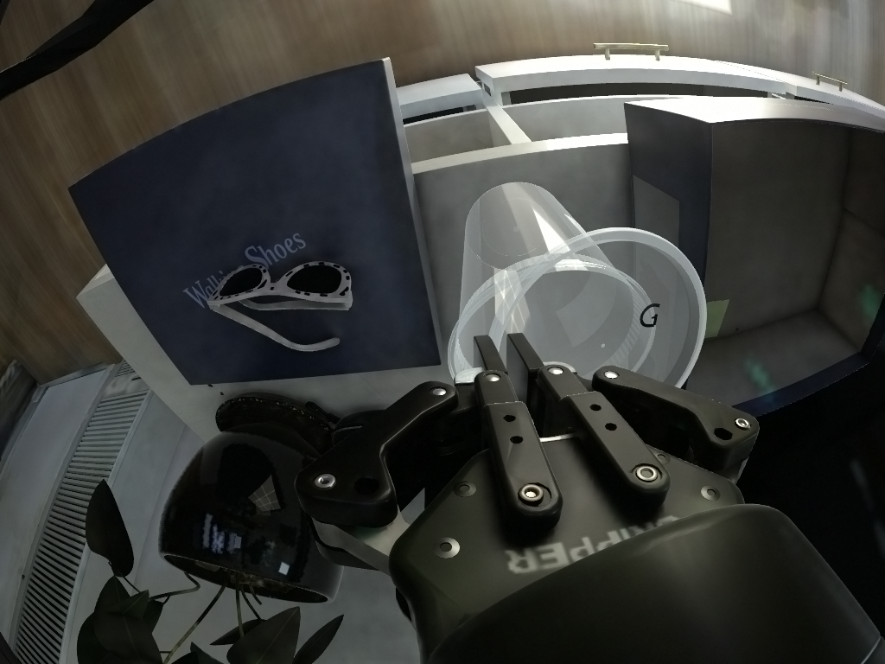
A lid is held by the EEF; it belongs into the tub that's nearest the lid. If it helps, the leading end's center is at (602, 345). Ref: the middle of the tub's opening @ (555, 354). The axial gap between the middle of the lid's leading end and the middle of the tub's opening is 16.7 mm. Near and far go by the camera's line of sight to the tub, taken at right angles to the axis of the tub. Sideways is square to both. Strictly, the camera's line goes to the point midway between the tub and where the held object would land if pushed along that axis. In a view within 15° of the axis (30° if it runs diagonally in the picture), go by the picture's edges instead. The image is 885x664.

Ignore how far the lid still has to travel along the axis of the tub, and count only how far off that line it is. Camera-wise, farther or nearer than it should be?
Nearer
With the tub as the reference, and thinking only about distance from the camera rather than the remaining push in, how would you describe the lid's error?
Closer to the camera than the target
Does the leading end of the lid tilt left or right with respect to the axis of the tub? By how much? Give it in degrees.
left, 9°
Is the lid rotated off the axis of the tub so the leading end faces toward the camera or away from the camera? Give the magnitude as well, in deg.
away, 13°
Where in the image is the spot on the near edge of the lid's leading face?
(566, 251)
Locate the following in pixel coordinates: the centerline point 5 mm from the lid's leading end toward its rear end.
(606, 350)
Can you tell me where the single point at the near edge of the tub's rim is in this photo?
(522, 279)
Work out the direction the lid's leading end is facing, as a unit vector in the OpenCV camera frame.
[-0.05, -0.46, 0.89]
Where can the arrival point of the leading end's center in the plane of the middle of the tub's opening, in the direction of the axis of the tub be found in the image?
(592, 321)
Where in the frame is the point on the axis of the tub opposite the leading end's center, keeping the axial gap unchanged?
(562, 378)
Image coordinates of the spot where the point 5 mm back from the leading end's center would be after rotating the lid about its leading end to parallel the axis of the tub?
(605, 352)
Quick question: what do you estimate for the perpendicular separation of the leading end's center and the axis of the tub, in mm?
28.1 mm
